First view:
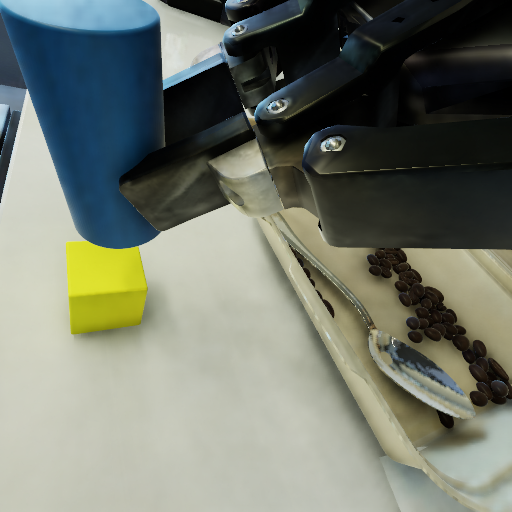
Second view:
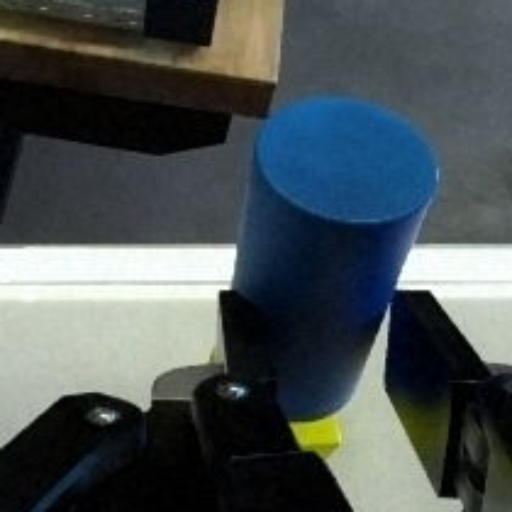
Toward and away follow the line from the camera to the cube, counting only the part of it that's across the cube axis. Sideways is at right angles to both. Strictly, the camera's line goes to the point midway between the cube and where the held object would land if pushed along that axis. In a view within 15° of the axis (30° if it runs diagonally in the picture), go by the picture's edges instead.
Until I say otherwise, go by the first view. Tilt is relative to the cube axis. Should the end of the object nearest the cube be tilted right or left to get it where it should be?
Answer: left
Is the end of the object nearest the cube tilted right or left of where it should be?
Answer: right
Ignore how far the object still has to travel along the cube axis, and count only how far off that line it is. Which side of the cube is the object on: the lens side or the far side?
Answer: the lens side
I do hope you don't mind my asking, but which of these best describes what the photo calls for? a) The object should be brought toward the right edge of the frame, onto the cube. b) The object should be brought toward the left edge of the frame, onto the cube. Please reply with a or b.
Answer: b
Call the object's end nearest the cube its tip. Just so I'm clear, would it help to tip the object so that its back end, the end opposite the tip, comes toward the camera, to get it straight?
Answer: No
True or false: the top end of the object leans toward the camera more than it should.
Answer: True
